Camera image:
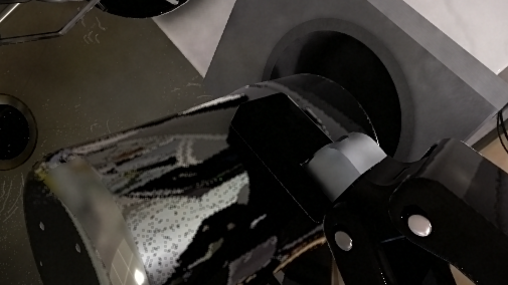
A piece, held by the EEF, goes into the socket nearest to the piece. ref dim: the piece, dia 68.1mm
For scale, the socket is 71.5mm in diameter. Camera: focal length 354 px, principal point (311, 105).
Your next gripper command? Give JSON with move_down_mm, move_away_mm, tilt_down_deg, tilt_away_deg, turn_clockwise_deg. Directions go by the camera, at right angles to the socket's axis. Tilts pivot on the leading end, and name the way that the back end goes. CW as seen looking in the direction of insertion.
{"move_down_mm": -12.8, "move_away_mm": -10.5, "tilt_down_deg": -1, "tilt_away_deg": 0, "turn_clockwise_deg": 0}
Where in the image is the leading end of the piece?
(311, 148)
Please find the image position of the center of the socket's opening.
(325, 112)
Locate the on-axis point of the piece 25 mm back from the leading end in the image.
(274, 167)
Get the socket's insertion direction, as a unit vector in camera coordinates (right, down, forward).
[0.61, -0.19, 0.77]
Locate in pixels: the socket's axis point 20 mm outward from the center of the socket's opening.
(296, 122)
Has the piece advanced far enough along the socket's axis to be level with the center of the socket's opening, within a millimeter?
No
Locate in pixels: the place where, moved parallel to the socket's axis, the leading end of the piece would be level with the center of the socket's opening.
(319, 145)
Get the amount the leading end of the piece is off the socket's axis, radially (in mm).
17
